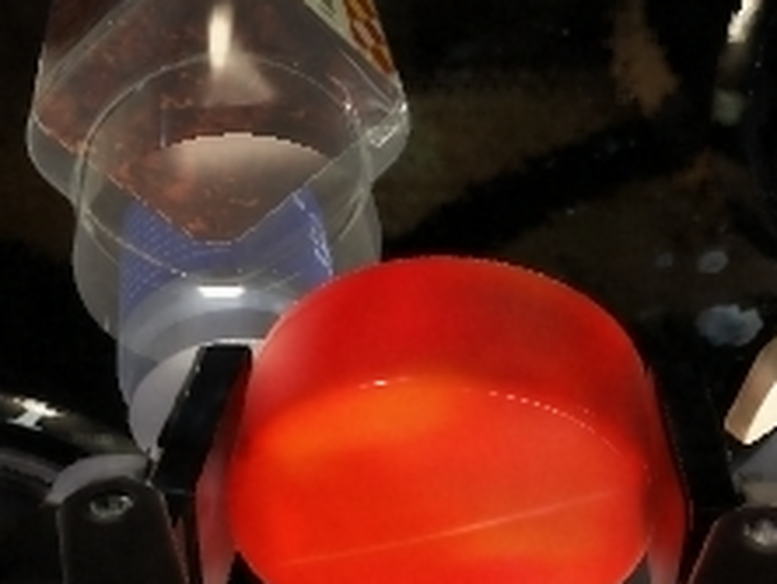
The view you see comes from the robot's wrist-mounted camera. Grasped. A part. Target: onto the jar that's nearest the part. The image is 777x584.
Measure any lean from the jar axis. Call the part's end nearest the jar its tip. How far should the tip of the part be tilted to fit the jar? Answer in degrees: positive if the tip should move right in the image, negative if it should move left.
-14°
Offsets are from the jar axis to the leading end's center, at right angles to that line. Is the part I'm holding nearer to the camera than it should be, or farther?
It's farther than it should be.
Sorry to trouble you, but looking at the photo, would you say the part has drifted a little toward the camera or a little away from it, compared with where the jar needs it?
away
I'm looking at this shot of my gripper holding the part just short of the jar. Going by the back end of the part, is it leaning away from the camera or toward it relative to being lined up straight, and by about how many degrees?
Toward the camera, 6°
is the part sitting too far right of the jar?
yes
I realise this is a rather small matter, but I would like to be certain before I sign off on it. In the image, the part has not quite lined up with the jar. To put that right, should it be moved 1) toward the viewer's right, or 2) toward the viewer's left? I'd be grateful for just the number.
2
